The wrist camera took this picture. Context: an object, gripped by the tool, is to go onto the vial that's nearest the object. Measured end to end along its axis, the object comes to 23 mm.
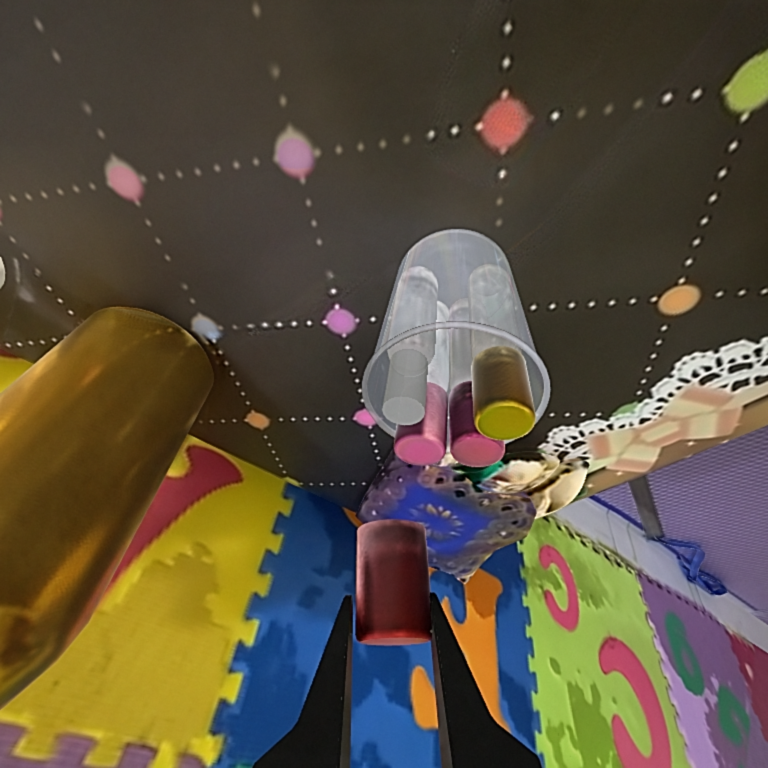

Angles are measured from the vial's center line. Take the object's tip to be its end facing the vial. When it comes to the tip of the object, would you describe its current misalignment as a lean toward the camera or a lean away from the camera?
Toward
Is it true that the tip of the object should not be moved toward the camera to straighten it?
Yes
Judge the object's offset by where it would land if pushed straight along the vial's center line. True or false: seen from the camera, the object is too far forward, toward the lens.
False
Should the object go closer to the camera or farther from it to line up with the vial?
Closer
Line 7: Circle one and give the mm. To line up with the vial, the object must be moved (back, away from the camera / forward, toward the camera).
Forward, toward the camera, 7 mm
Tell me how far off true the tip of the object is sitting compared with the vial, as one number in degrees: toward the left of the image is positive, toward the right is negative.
8°
